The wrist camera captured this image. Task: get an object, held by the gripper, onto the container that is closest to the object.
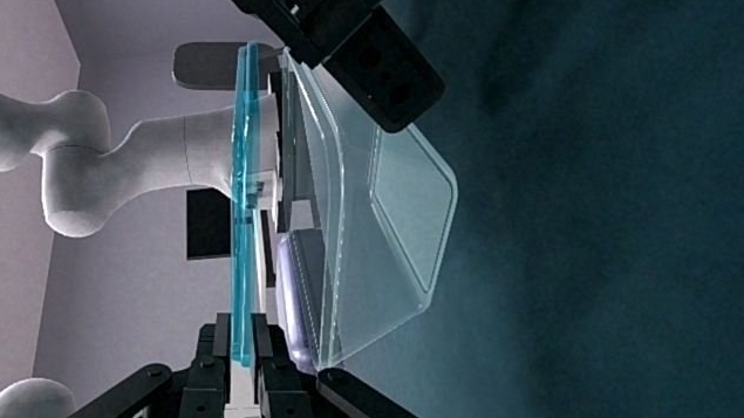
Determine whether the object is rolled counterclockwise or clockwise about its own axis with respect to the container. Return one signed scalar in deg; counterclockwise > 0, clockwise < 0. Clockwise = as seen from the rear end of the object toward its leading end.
1

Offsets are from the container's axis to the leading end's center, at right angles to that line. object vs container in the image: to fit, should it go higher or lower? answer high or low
low

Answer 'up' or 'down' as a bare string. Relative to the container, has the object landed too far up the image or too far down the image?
up

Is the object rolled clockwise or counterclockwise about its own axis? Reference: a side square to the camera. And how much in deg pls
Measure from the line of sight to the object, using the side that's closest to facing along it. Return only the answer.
clockwise, 29°

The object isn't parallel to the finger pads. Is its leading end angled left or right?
right

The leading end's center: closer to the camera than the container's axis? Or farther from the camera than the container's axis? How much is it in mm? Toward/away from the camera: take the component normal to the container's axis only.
Unclear from this view: probably between 10.0 mm closer and 10.0 mm farther. A closer look or another angle would help.
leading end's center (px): (253, 198)
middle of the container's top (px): (299, 198)
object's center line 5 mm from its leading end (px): (243, 198)
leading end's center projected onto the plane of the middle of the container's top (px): (298, 194)
